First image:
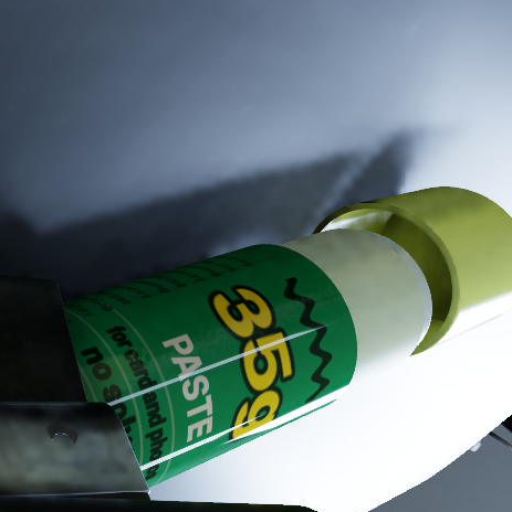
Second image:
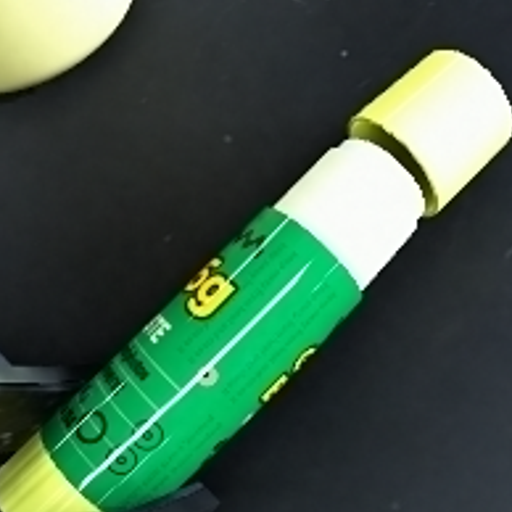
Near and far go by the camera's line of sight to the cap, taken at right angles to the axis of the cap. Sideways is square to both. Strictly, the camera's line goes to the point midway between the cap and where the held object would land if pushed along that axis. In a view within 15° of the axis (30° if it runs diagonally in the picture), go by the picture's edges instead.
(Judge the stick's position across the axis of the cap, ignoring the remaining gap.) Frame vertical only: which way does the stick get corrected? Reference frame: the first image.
Toward the top
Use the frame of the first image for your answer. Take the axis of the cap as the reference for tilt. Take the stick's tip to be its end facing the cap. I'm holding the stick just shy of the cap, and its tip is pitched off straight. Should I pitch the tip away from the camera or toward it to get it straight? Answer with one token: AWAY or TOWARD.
AWAY
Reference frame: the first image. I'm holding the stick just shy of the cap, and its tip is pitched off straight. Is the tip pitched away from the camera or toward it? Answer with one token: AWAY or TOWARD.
TOWARD
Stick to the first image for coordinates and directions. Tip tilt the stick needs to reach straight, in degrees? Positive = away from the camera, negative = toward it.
+6°
